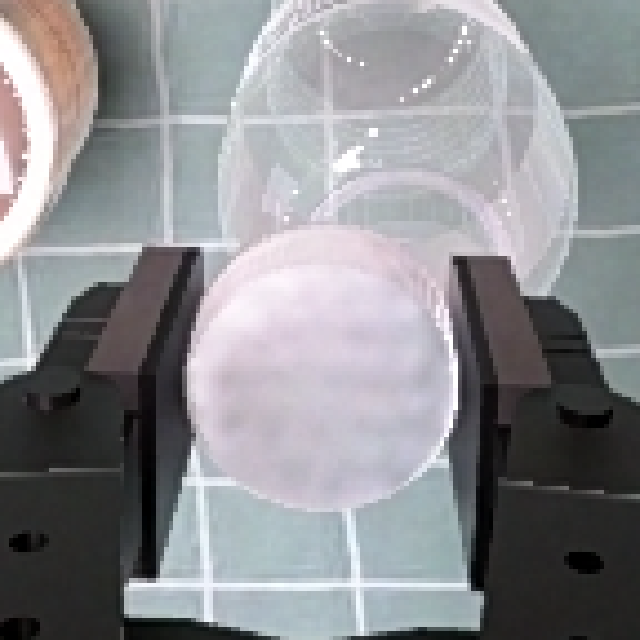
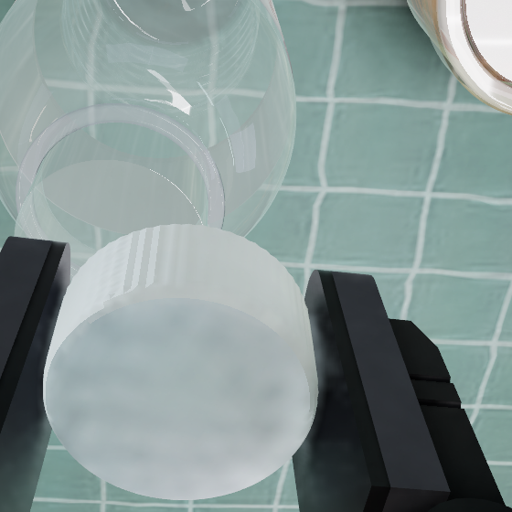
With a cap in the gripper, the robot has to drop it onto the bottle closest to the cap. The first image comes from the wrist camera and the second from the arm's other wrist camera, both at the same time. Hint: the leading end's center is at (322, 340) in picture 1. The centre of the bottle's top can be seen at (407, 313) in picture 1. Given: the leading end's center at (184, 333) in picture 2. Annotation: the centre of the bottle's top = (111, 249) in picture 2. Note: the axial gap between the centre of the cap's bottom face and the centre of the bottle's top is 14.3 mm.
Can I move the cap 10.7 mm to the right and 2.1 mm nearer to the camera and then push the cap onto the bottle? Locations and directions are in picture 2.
No. That move goes the wrong way. Move the cap 10.7 mm to the left and 2.1 mm nearer to the camera. Then push it straight on.
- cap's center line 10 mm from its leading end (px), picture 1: (321, 379)
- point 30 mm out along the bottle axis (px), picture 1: (418, 427)
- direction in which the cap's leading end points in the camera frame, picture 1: [0.02, -0.26, 0.97]
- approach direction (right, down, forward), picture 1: [0.03, -0.26, 0.97]
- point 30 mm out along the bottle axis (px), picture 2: (79, 392)
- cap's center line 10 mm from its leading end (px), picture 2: (181, 385)
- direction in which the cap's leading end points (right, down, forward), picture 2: [0.00, -0.53, 0.85]
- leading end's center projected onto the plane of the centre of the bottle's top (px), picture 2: (187, 273)
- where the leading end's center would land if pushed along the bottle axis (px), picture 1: (325, 293)
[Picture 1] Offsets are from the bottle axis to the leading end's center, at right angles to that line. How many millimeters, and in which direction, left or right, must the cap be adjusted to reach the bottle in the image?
10.5 mm, right
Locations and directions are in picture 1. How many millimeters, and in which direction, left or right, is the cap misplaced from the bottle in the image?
10.5 mm, left
